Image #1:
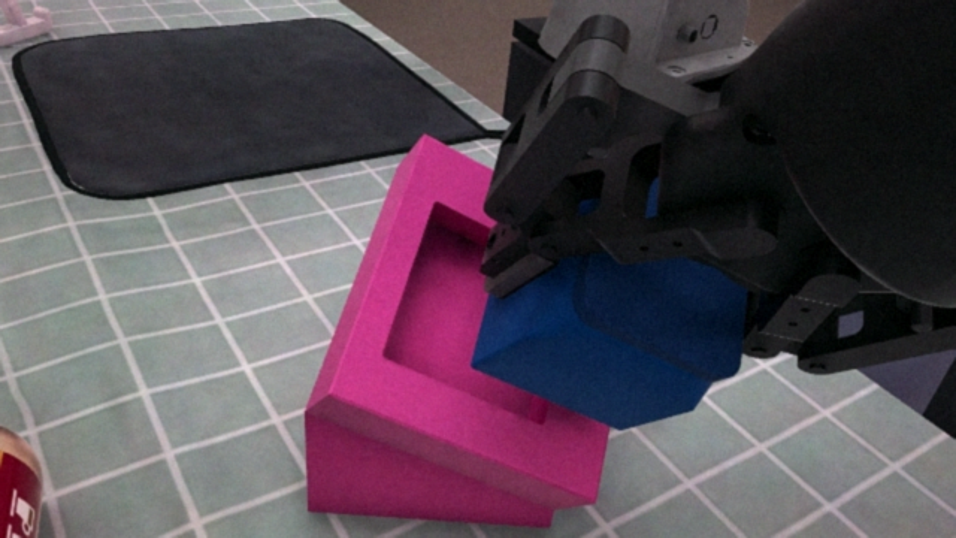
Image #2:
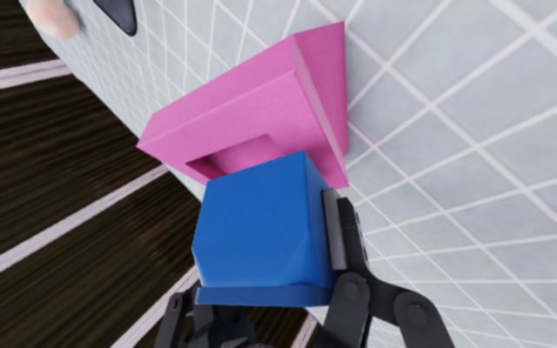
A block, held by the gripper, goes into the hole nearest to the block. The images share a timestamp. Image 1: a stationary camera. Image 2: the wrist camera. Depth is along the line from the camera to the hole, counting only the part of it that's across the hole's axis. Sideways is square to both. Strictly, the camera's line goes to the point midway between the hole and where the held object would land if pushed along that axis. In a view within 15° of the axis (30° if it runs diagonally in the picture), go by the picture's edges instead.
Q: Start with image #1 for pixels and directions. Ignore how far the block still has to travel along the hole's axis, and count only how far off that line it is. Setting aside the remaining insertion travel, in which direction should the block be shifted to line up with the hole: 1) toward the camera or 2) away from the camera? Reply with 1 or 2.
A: 1

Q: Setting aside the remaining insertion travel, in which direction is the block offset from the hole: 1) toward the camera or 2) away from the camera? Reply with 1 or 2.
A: 2

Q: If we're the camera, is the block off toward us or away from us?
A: away from us

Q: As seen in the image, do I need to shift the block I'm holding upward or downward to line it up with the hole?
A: upward

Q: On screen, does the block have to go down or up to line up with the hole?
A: Up

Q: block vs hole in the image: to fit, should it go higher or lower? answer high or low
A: high
